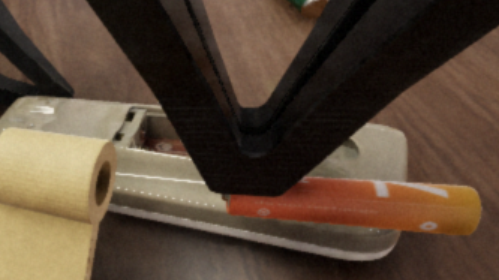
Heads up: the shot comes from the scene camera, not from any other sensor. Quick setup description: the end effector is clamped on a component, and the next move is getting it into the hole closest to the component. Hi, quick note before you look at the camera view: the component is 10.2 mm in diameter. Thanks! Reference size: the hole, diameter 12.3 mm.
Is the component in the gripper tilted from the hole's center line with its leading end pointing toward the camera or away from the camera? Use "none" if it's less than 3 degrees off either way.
toward
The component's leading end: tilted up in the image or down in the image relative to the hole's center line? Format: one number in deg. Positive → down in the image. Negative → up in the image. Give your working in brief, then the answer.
Leading end at [222, 192]
30 mm back along its center line: [380, 204]
If it were straight, that would be at [386, 220]
The difference has a component of 15.5 px up in the image
At about 4.75 px/mm, that's 15.5 / 4.75 = 3.3 mm
Its rear end leans asin(3.3 / 30) = 6° that way, so its leading end points down in the image
So: 6
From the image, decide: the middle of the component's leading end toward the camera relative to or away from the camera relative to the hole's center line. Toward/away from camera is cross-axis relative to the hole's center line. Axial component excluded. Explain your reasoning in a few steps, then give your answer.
Leading end at [222, 192], hole at [103, 183]
Gap along the axis ≈ 27.4 mm
Pushed straight in, it lands at [107, 173]
Its miss has a component of 2.5 px away from the camera
Scale that way ≈ 1.04 px/mm
Offset = 2.5 / 1.04 = 2.4 mm
So: away
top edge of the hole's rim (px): [107, 160]
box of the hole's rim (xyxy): [95, 160, 110, 206]
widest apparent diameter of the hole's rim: 46 px
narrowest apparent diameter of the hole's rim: 13 px
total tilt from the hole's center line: 12 degrees
